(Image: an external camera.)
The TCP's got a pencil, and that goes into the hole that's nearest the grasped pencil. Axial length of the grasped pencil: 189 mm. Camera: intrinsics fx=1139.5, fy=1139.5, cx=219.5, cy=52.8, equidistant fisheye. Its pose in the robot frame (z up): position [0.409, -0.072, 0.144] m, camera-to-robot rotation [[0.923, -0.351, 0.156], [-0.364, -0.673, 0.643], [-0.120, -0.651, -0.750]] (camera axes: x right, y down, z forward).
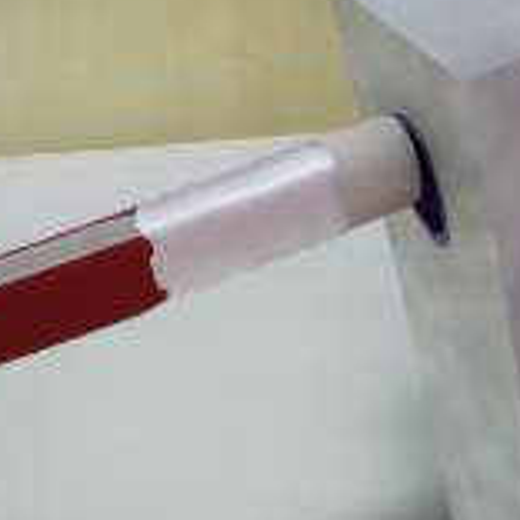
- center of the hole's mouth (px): (415, 176)
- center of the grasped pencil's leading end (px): (405, 153)
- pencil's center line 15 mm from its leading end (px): (203, 230)
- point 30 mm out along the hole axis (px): (16, 336)
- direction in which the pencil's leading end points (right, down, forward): [0.93, -0.33, 0.17]
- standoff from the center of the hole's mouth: 1 mm
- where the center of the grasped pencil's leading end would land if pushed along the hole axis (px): (412, 150)
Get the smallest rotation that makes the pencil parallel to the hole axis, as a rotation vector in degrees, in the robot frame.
[0, -2, 0]
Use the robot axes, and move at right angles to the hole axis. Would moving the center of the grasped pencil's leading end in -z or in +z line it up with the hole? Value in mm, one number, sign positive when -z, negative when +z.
3
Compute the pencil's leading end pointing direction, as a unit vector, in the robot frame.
[1.00, -0.01, -0.03]
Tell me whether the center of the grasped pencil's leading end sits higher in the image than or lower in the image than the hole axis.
higher
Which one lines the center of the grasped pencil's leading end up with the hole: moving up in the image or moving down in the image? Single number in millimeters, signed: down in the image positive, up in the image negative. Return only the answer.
2
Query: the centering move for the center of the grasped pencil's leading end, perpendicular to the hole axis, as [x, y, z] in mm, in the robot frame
[0.0, -0.5, -2.6]
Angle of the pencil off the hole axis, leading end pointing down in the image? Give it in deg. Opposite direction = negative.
1
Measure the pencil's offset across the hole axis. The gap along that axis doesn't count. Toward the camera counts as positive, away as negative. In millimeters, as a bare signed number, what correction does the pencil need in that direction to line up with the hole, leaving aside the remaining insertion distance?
-2
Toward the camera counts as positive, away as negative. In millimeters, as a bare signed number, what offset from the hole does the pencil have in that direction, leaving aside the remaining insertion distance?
2
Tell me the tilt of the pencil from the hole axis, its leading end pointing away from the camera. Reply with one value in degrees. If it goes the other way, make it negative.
1
